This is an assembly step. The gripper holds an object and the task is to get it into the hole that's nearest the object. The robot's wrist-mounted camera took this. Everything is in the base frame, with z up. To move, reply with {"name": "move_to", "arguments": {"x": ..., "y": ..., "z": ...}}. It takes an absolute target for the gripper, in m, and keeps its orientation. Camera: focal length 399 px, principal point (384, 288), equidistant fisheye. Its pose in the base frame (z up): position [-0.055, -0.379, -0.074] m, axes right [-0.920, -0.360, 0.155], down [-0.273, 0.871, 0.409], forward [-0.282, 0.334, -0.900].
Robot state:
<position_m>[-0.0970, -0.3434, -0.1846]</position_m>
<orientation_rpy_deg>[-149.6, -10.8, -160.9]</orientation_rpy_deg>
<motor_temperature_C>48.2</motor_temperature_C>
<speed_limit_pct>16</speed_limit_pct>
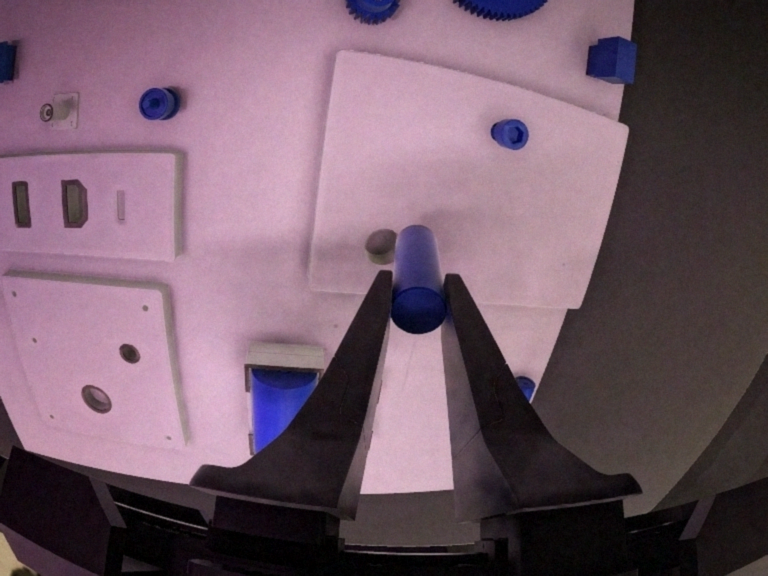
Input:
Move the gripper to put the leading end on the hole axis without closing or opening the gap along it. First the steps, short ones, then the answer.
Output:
Now at [-0.0970, -0.3434, -0.1846]
Move by [0.0065, 0.0108, 0.0000]
x: -0.0970 + 0.0065 = -0.0905
y: -0.3434 + 0.0108 = -0.3326
z: -0.1846 + 0.0000 = -0.1846
Answer: {"name": "move_to", "arguments": {"x": -0.0905, "y": -0.3326, "z": -0.1846}}

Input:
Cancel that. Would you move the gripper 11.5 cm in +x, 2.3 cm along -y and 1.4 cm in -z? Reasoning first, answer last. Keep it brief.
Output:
Now at [-0.0970, -0.3434, -0.1846]
Move by [0.1150, -0.0230, -0.0140]
x: -0.0970 + 0.1150 = 0.0180
y: -0.3434 - 0.0230 = -0.3664
z: -0.1846 - 0.0140 = -0.1986
Answer: {"name": "move_to", "arguments": {"x": 0.0180, "y": -0.3664, "z": -0.1986}}
